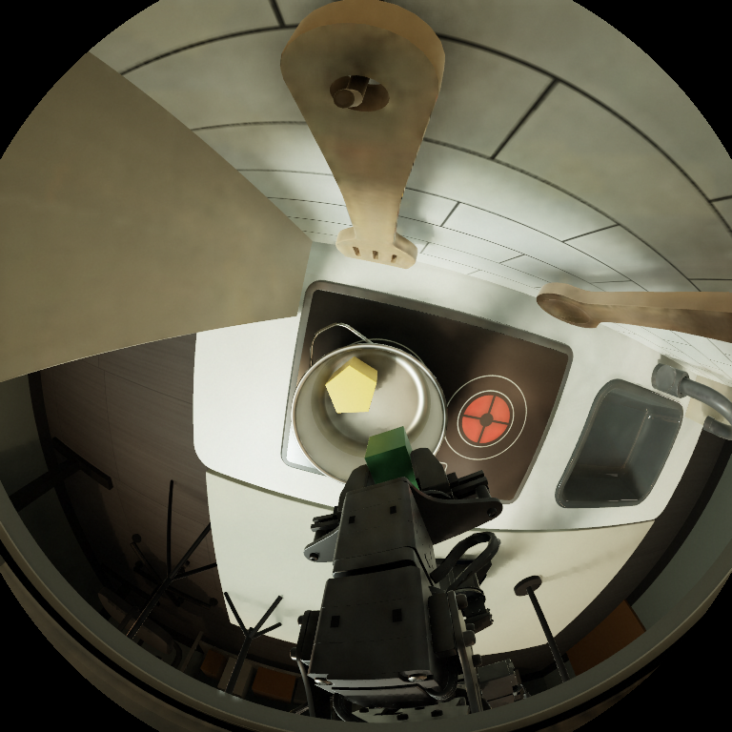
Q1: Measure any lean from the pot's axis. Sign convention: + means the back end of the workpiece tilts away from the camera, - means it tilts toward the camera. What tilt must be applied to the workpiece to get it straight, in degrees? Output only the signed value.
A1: +5
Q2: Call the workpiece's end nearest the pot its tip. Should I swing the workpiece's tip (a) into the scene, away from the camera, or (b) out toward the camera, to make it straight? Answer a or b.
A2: b
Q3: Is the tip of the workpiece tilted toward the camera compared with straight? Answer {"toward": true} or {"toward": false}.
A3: {"toward": false}
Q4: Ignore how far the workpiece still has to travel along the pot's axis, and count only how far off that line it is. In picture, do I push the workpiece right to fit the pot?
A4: No
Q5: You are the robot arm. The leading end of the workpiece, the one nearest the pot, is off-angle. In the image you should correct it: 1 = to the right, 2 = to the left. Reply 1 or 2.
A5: 2
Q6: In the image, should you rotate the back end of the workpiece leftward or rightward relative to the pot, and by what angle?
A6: Rightward, 2°
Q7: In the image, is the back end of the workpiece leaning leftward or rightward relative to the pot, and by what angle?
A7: Leftward, 2°
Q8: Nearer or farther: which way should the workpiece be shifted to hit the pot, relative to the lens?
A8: Nearer
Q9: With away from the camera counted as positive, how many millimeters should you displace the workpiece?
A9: -19.2 mm
